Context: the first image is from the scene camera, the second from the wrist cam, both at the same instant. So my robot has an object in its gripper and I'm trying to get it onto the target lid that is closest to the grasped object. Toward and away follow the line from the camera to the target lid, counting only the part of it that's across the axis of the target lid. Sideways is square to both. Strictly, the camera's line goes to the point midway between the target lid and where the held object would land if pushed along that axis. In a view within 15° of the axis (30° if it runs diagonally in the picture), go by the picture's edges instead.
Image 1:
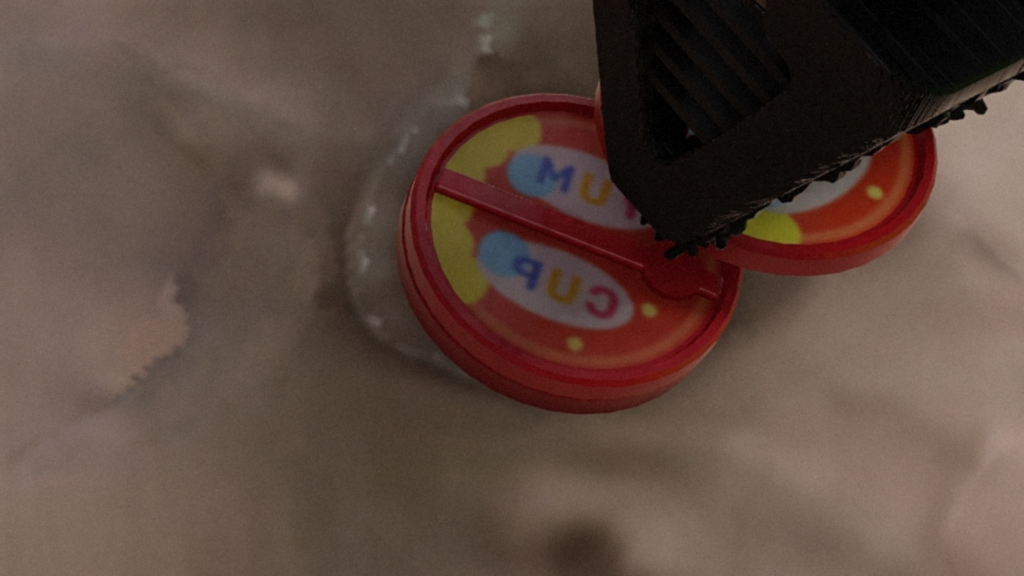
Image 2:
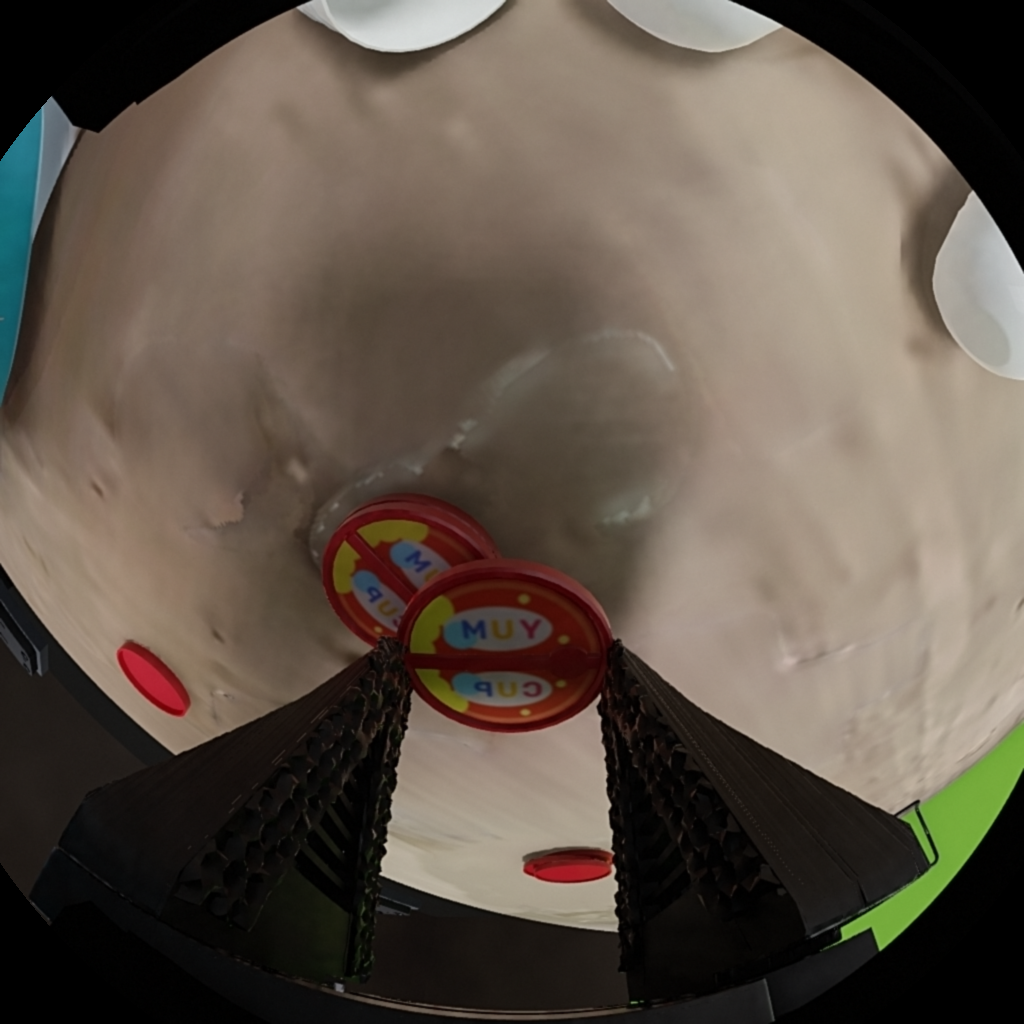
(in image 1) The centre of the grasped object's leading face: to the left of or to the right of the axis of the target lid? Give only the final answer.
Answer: Right
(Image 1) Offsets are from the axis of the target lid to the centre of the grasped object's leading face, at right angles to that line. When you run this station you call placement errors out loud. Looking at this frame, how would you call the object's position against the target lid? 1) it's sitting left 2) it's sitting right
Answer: 2
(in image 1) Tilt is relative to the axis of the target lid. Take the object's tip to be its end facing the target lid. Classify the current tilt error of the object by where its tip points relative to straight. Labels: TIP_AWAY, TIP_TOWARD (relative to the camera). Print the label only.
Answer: TIP_TOWARD
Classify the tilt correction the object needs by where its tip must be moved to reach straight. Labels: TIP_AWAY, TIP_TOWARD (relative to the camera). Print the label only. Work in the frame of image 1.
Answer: TIP_AWAY
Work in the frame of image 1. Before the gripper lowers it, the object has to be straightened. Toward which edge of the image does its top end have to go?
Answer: Right
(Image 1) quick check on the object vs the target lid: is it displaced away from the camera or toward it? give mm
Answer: away from the camera, 21.1 mm
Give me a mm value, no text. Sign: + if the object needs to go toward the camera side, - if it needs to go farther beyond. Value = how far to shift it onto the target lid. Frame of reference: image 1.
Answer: 21.1
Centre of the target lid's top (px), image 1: (581, 231)
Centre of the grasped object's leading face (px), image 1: (762, 135)
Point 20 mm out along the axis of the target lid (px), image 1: (622, 153)
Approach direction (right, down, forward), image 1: [-0.25, 0.51, 0.82]
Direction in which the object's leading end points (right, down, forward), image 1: [-0.20, 0.58, 0.79]
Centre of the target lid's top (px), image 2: (408, 597)
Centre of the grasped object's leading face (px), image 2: (504, 652)
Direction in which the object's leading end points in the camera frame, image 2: [0.05, -0.36, 0.93]
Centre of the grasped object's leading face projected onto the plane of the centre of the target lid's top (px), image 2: (508, 616)
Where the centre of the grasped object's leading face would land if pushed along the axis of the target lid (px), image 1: (731, 186)
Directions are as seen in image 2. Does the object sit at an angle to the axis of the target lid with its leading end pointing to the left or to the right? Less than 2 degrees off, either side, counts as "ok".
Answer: ok
